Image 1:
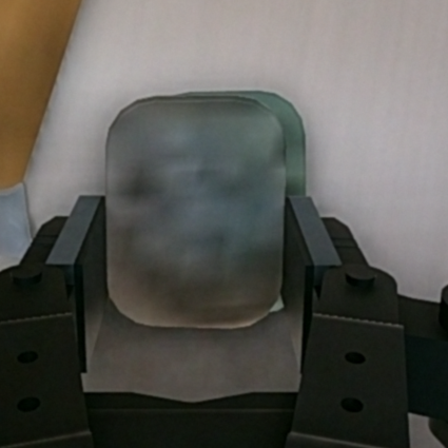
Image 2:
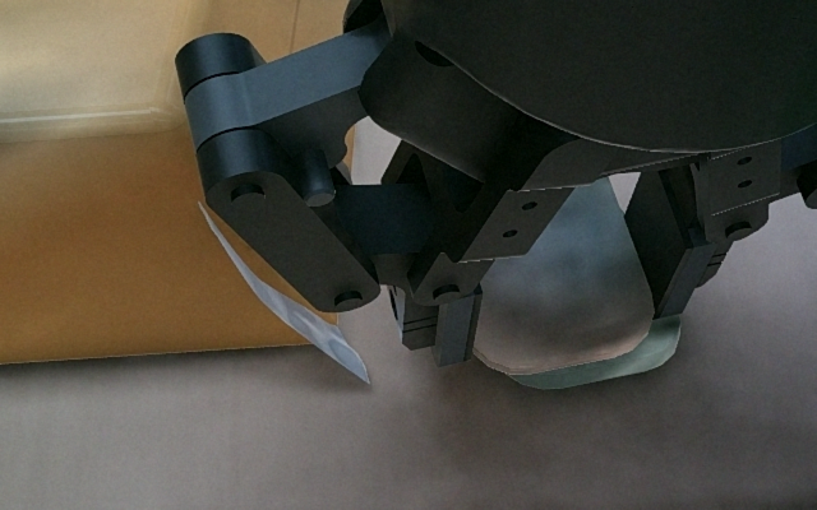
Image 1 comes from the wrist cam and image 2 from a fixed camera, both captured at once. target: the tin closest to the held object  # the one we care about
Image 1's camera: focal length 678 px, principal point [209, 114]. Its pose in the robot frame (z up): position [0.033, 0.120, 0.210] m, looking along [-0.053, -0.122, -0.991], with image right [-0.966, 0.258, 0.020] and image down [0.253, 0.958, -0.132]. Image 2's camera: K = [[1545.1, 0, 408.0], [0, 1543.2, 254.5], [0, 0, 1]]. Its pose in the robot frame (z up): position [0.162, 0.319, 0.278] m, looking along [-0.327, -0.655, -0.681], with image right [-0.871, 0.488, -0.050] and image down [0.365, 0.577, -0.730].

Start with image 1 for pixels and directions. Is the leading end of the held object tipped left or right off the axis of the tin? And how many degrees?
0°
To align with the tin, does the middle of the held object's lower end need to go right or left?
Right
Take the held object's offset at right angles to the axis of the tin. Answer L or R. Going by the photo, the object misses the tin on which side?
L
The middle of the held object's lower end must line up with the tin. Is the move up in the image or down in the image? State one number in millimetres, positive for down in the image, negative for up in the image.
-3
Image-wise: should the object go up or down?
Up
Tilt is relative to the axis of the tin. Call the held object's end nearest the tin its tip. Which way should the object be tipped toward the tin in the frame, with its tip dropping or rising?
dropping
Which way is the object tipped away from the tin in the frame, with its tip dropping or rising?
rising
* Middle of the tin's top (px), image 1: [225, 199]
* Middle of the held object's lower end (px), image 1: [194, 211]
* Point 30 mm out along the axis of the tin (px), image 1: [231, 198]
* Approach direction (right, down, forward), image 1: [-0.02, 0.13, 0.99]
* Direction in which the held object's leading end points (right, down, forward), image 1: [-0.01, -0.19, 0.98]
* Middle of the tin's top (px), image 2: [564, 276]
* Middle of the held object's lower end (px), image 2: [536, 255]
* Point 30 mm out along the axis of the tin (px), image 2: [567, 168]
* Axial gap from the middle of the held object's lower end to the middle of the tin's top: 11 mm
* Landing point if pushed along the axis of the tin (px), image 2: [535, 291]
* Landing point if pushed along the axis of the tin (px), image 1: [194, 210]
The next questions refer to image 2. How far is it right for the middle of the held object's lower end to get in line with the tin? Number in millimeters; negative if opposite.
6
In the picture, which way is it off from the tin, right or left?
left
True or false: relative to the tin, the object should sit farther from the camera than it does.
True
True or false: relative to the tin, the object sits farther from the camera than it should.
False
